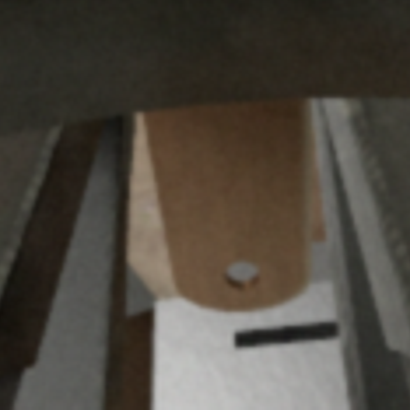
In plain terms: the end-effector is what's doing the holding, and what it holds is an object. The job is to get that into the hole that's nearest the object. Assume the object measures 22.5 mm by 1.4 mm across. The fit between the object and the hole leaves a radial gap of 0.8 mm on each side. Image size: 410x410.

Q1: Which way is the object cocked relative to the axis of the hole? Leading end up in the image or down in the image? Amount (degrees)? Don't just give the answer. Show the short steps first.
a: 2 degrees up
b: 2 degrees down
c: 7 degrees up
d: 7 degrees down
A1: Leading end at (245, 307)
50 mm back along its center line: (230, 145)
If it were straight, that would be at (163, 193)
The difference has a component of 44.5 px up in the image
At about 7.27 px/mm, that's 44.5 / 7.27 = 6.1 mm
Its tail end leans asin(6.1 / 50) = 7° that way, so its leading end points down in the image
=> d
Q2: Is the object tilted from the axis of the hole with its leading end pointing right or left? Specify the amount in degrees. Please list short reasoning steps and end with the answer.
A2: Leading end at (245, 307)
50 mm back along its center line: (230, 145)
If it were straight, that would be at (163, 193)
The difference has a component of 64.4 px right
At about 7.1 px/mm, that's 64.4 / 7.1 = 9.1 mm
Its tail end leans asin(9.1 / 50) = 10° that way, so its leading end points left
=> Left, 10 degrees
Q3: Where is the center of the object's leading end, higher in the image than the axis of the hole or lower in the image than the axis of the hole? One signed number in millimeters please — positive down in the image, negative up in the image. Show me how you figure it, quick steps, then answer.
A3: Leading end at (245, 307), hole at (293, 334)
Gap along the axis ≈ 35.5 mm
Pushed straight in, it lands at (285, 363)
Its miss has a component of 28.9 px down in the image
Scale that way ≈ 5.7 px/mm
Offset = 28.9 / 5.7 = 5.1 mm
=> 5.1
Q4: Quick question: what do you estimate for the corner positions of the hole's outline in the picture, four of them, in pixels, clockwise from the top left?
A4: (234, 331), (352, 319), (354, 336), (235, 348)
